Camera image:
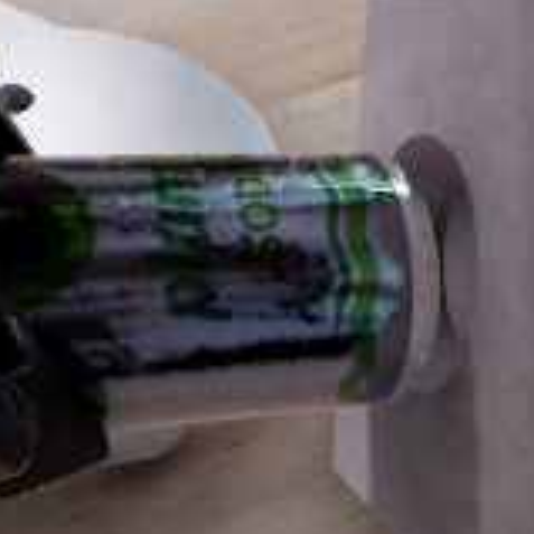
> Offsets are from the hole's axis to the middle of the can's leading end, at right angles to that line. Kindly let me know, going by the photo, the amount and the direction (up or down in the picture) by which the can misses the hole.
Down, 2.7 mm
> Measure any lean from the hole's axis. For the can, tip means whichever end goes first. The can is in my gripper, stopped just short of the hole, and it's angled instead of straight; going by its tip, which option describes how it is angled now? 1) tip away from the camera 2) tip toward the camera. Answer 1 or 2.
2
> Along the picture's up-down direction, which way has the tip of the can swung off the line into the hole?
Upward
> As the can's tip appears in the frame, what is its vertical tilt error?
Tip tilted up
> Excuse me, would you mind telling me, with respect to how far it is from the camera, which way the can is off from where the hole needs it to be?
Too far from the camera
